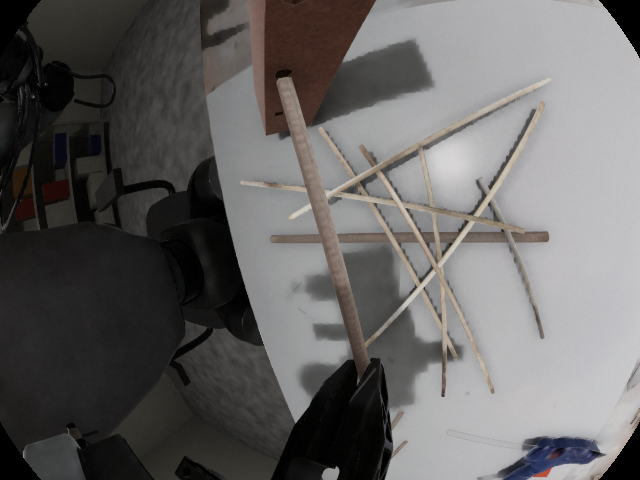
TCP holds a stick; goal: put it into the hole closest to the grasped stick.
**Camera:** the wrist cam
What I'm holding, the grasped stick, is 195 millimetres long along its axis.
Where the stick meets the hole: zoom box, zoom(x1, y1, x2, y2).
zoom(210, 40, 340, 170)
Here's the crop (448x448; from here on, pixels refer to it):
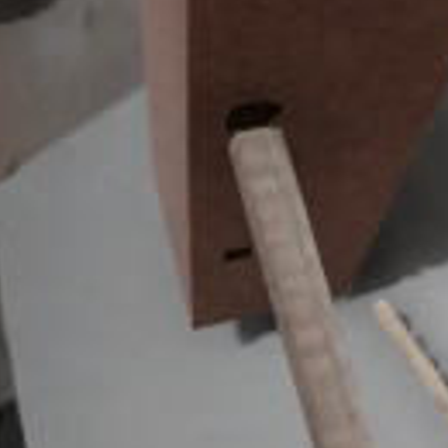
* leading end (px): (255,141)
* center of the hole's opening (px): (253,117)
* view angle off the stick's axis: 61.4°
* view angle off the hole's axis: 59.8°
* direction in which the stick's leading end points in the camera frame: [-0.27, -0.95, -0.14]
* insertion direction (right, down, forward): [-0.26, -0.95, -0.14]
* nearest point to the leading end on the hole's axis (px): (263,151)
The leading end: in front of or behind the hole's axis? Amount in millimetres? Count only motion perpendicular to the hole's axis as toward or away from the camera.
in front, 3.0 mm
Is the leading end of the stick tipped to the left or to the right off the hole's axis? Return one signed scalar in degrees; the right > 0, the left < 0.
-0.1
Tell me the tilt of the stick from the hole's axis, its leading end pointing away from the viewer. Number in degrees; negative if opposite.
0.0
